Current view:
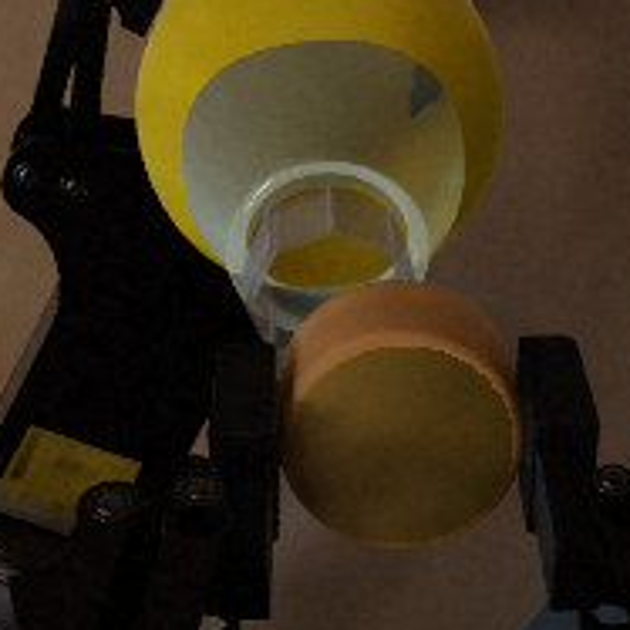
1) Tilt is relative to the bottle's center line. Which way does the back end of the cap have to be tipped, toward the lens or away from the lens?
Away from the lens

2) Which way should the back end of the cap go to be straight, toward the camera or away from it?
Away from the camera, by 11°.

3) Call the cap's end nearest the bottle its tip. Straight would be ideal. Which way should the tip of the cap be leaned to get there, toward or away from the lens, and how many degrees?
Toward the lens, 11°

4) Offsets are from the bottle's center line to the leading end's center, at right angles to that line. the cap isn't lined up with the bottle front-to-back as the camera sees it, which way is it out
forward, toward the camera

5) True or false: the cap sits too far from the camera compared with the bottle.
False

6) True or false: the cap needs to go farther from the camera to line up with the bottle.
True

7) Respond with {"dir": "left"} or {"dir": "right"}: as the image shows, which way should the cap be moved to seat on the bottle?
{"dir": "left"}

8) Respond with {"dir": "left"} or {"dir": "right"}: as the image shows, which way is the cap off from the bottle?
{"dir": "right"}
